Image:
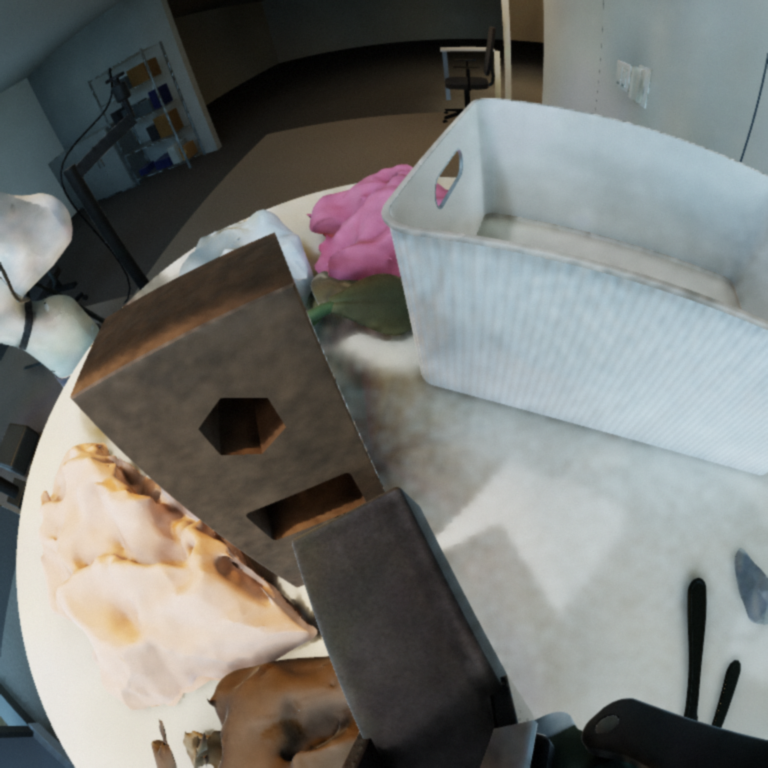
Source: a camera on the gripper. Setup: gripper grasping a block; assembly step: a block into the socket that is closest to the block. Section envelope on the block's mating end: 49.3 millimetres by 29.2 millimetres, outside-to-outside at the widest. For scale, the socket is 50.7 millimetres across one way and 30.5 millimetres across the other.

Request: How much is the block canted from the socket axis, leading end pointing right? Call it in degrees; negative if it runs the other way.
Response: -1
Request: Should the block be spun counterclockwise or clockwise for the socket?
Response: Clockwise
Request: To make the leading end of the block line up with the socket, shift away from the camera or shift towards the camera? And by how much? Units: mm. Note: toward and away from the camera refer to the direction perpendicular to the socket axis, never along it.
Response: Away, 10.9 mm
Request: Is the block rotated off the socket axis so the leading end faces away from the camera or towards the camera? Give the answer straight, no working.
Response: Towards
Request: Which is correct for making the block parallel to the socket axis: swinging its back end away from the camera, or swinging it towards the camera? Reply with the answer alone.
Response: Towards
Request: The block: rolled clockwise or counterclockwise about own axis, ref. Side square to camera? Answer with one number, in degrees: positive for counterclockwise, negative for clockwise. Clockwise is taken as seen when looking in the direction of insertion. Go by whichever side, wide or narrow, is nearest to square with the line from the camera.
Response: 17
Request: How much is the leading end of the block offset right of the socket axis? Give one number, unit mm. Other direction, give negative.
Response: 18.2
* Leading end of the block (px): [356, 521]
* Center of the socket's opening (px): [308, 509]
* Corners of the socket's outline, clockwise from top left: [243, 514], [349, 471], [367, 503], [274, 541]
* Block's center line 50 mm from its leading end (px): [404, 634]
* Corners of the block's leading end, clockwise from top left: [289, 538], [396, 482], [418, 503], [323, 551]
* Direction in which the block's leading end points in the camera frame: [-0.37, -0.67, 0.64]
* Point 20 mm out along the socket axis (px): [319, 547]
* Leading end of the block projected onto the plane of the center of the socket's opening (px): [342, 485]
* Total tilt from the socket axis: 6°
